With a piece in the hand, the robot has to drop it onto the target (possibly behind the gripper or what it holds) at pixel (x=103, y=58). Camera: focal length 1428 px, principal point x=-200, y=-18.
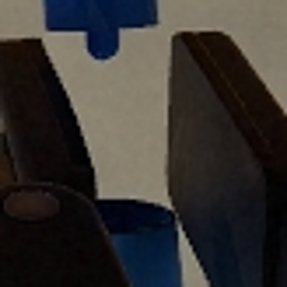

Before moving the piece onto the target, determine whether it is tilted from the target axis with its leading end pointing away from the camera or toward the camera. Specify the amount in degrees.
toward, 5.3°
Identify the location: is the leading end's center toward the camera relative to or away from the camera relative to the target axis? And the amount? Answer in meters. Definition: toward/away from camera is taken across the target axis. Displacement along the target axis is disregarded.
Unclear from this view: somewhere between 0.0010 m toward and 0.0180 m away. A closer look or another angle would help.
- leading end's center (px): x=112, y=214
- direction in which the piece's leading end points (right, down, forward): [-0.05, -0.99, -0.12]
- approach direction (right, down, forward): [-0.06, -1.00, -0.02]
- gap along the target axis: 0.0188 m
